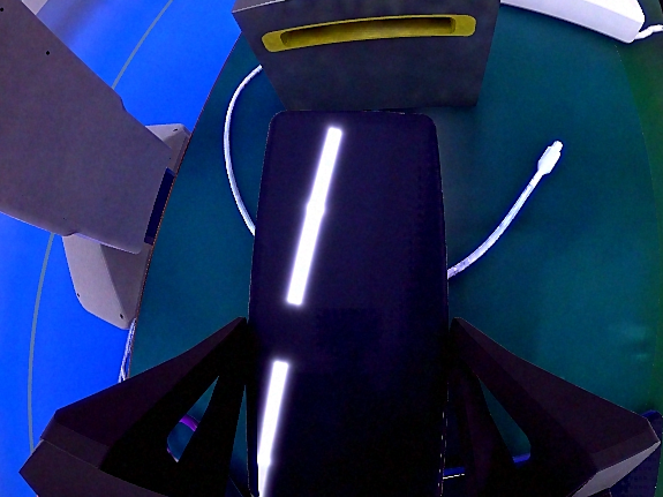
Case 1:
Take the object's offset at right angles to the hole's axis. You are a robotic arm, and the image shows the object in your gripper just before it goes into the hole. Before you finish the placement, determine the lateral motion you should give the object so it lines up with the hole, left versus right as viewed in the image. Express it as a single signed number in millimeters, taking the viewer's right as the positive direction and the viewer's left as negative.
+5 mm
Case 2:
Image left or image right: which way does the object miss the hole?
Image left
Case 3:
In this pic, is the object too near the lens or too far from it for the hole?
Too far
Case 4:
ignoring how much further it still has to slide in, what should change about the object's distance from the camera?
make it closer
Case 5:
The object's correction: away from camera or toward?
Toward the camera.
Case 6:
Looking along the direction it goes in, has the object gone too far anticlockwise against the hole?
No
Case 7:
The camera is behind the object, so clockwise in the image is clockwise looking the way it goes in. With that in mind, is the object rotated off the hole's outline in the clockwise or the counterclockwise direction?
It's rotated off in the clockwise direction.
